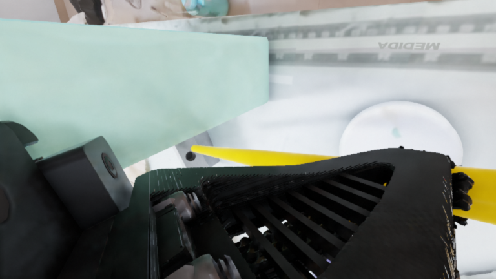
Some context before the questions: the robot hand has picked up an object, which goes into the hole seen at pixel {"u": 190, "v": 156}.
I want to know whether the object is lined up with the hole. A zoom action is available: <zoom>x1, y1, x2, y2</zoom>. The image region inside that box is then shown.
<zoom>130, 100, 230, 200</zoom>
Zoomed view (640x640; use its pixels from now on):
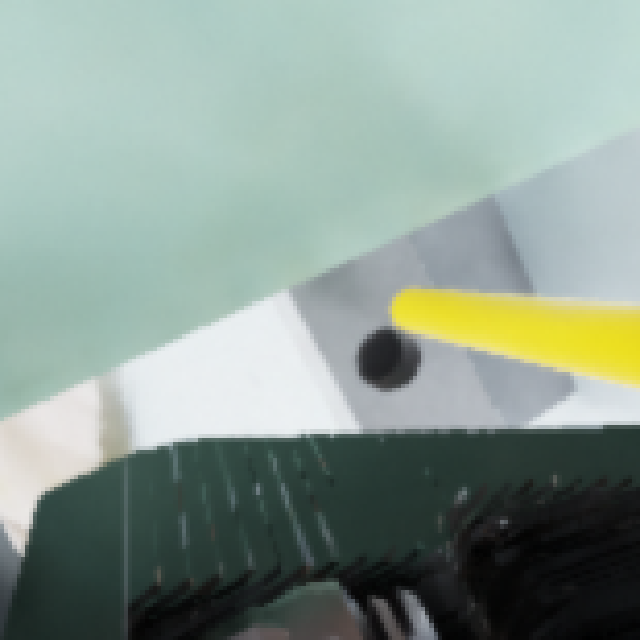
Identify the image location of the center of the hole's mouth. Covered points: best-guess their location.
(389, 359)
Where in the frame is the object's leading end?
(412, 309)
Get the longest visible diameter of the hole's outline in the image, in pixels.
65
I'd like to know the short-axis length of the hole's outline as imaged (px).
62
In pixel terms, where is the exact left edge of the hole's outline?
(356, 360)
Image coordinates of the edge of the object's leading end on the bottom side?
(412, 332)
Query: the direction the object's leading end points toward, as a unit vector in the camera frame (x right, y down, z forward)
[-0.61, -0.03, 0.79]
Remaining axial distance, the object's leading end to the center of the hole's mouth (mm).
Hard to tell when looking along the axis: about 1 to 23 mm. A look from the side would help.
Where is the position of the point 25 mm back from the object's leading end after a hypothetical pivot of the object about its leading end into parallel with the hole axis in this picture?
(454, 321)
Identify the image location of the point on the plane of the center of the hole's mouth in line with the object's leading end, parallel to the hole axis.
(390, 303)
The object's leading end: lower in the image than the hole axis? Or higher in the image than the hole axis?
Higher
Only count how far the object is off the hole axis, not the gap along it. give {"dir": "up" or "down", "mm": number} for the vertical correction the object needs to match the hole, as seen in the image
{"dir": "down", "mm": 8.5}
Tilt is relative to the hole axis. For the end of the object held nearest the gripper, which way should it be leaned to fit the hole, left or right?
left
